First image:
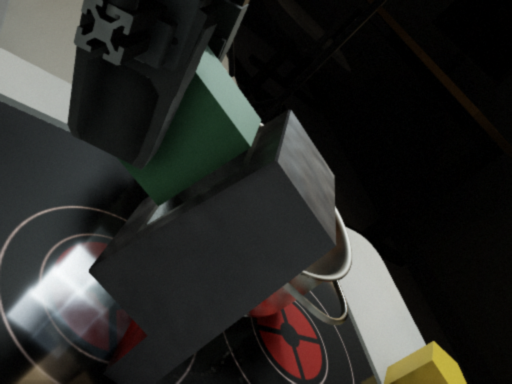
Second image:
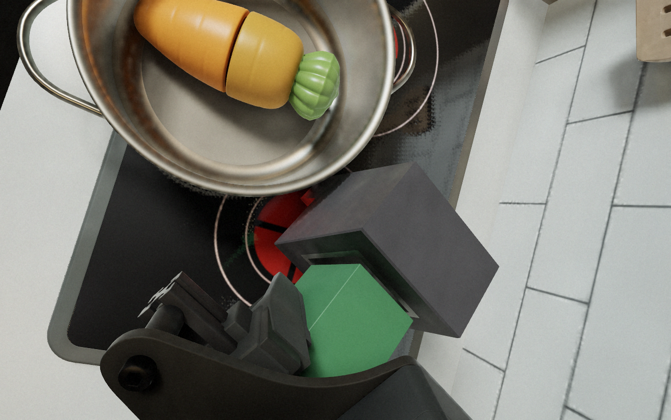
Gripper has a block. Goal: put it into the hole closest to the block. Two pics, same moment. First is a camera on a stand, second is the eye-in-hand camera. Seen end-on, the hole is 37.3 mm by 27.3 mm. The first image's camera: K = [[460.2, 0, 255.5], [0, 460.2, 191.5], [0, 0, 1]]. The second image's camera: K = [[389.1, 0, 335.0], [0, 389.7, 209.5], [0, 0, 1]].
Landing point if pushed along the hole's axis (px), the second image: (362, 282)
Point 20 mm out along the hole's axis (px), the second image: (320, 327)
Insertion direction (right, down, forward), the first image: [0.56, 0.77, 0.29]

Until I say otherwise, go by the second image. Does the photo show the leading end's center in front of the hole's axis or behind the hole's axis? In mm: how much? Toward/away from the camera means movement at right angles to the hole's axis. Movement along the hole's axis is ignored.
In front, 6.2 mm

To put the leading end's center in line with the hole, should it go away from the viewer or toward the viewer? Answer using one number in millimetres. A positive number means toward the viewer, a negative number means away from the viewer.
-6.2
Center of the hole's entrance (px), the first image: (201, 180)
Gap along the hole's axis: 3.2 mm
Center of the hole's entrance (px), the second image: (353, 283)

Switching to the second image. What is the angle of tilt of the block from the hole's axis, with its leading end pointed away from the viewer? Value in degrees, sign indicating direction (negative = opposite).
-0.9
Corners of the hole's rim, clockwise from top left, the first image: (171, 188), (253, 138), (239, 169), (145, 225)

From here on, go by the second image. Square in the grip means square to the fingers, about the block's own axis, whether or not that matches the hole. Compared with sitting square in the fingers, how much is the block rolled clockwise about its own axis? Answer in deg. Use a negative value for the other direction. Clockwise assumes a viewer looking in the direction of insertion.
-1.9
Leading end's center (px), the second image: (357, 289)
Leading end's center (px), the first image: (211, 162)
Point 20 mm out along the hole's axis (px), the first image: (163, 131)
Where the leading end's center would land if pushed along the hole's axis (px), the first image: (217, 169)
